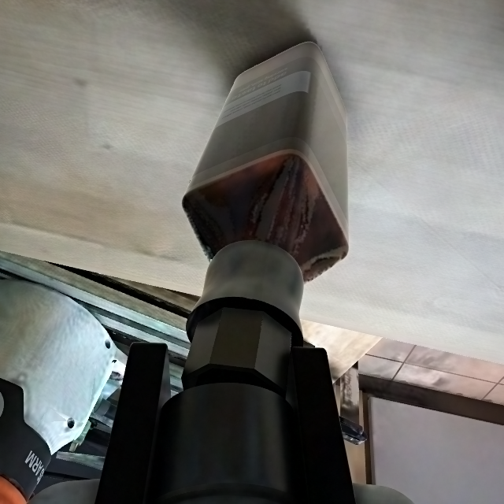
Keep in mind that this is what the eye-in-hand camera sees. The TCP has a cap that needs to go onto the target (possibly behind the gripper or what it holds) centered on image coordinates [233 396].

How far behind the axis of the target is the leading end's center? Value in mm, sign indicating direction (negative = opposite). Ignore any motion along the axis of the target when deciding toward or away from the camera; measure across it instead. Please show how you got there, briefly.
Leading end at (227, 420), target at (233, 396)
Gap along the axis ≈ 4.1 mm
Pushed straight on, it lands at (231, 402)
Its miss has a component of 5.9 px away from the viewer
Scale that way ≈ 2.6 px/mm
Offset = 5.9 / 2.6 = 2.3 mm
So: 2.3
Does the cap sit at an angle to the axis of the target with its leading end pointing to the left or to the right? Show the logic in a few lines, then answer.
Leading end at (227, 420)
10 mm back along its center line: (226, 472)
If it were straight, that would be at (217, 471)
The difference has a component of 9.2 px to the right
At about 5.53 px/mm, that's 9.2 / 5.53 = 1.7 mm
Its rear end leans asin(1.7 / 10) = 10° that way, so its leading end points to the left
So: left
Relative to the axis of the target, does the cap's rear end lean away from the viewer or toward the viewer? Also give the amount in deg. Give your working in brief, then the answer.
Leading end at (227, 420)
10 mm back along its center line: (226, 472)
If it were straight, that would be at (217, 471)
The difference has a component of 0.5 px toward the viewer
At about 2.31 px/mm, that's 0.5 / 2.31 = 0.2 mm
Its rear end leans asin(0.2 / 10) = 1° that way, so its leading end points away from the viewer
So: toward, 1 degree
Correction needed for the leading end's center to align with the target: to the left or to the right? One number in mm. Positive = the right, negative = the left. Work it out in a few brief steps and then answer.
Leading end at (227, 420), target at (233, 396)
Gap along the axis ≈ 4.1 mm
Pushed straight on, it lands at (231, 402)
Its miss has a component of 0.4 px to the left
Scale that way ≈ 4.96 px/mm
Offset = 0.4 / 4.96 = 0.1 mm
So: 0.1
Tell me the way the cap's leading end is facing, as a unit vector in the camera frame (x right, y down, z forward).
[-0.02, -0.66, 0.75]
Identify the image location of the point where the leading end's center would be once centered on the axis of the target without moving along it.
(229, 414)
